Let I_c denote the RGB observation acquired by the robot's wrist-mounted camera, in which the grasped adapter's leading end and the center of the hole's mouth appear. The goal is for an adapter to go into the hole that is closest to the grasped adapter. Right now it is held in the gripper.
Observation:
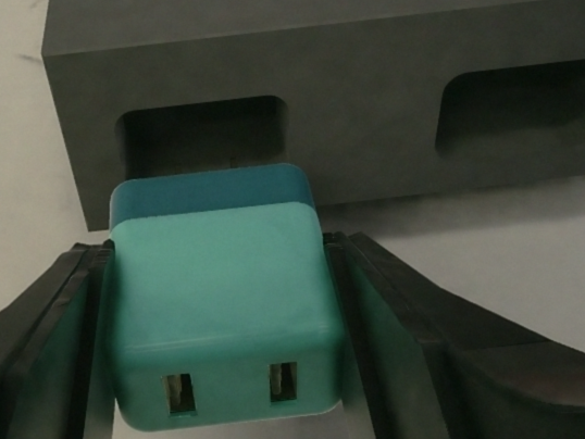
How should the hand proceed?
Move the adapter 4.2 mm to the far side. Then slide it straight in.
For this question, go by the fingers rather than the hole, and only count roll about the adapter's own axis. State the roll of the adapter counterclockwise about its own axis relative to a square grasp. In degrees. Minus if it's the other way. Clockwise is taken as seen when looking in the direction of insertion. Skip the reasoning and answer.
1.7
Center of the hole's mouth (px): (204, 147)
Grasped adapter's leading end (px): (206, 166)
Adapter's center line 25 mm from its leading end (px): (214, 241)
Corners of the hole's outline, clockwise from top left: (110, 113), (288, 92), (289, 179), (128, 197)
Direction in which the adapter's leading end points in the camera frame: [-0.07, -0.67, 0.74]
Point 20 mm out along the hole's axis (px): (211, 201)
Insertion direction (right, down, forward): [-0.08, -0.67, 0.74]
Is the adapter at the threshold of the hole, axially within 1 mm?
No
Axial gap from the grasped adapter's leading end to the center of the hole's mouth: 12.1 mm
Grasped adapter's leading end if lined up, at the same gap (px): (208, 179)
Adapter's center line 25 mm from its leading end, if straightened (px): (215, 242)
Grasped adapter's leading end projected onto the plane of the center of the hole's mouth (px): (202, 134)
